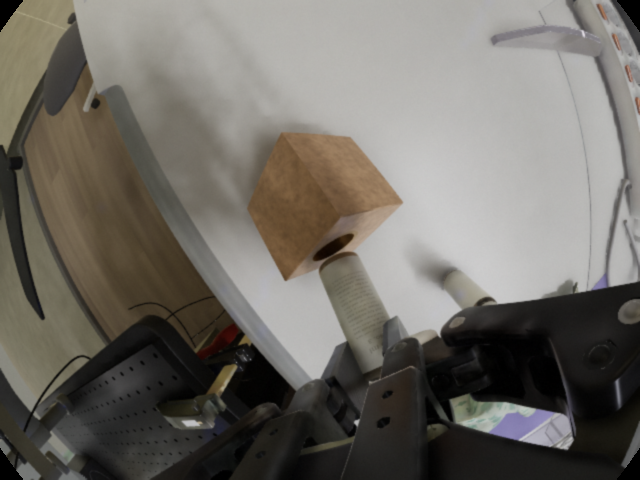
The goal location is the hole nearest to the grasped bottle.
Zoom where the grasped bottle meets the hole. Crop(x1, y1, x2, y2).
crop(240, 190, 440, 390)
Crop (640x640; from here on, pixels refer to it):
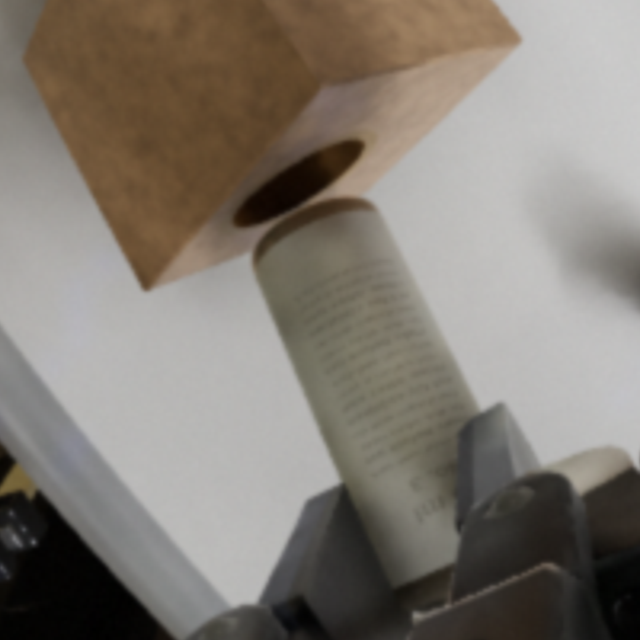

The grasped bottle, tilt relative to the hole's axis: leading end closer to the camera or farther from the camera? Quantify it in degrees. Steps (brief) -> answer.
If it were straight, the grasped bottle would be seen about 79° from end-on
It's seen about 65° from end-on
Its rear end leans 79 - 65 = 14° closer to the camera, so its leading end points farther from the camera
Answer: farther, 14°

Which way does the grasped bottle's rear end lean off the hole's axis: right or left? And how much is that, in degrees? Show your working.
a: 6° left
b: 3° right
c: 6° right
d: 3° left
Leading end at (312, 232)
50 mm back along its center line: (438, 505)
If it were straight, that would be at (469, 484)
The difference has a component of 34.7 px left
At about 6.41 px/mm, that's 34.7 / 6.41 = 5.4 mm
Its rear end leans asin(5.4 / 50) = 6° that way, so its leading end points right
Answer: a

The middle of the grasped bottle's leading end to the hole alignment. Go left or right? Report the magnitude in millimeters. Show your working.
Leading end at (312, 232), hole at (299, 185)
Gap along the axis ≈ 8.5 mm
Pushed straight in, it lands at (287, 191)
Its miss has a component of 14.0 px left
Scale that way ≈ 5.8 px/mm
Offset = 14.0 / 5.8 = 2.4 mm
Answer: right, 2.4 mm

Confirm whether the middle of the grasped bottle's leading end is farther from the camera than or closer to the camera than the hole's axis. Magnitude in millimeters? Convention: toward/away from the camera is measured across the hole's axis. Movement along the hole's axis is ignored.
Can't tell exactly from this view: somewhere between 5.0 mm closer and 5.0 mm farther. A closer look or another angle would help.
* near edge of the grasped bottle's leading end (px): (297, 205)
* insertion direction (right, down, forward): [-0.50, -0.81, 0.30]
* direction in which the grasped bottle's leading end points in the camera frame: [-0.35, -0.78, 0.51]
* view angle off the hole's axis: 76°
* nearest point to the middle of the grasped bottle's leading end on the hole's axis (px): (325, 226)
